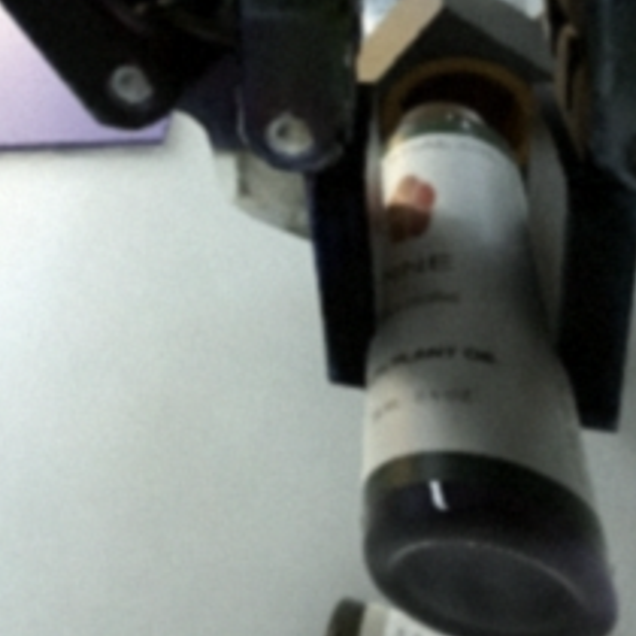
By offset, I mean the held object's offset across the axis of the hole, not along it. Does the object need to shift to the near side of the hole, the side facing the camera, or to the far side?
far

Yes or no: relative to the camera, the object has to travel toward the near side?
No

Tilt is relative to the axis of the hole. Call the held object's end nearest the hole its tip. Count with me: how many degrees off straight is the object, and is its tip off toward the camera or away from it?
3.5 degrees, toward the camera.

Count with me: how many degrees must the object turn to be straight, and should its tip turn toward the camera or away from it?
3.5 degrees, away from the camera.

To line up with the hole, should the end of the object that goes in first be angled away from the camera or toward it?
away

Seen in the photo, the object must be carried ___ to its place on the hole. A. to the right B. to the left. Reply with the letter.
A

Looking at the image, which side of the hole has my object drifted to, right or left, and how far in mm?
Left, 3.5 mm

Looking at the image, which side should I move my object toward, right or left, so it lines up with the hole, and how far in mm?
Right, 3.5 mm
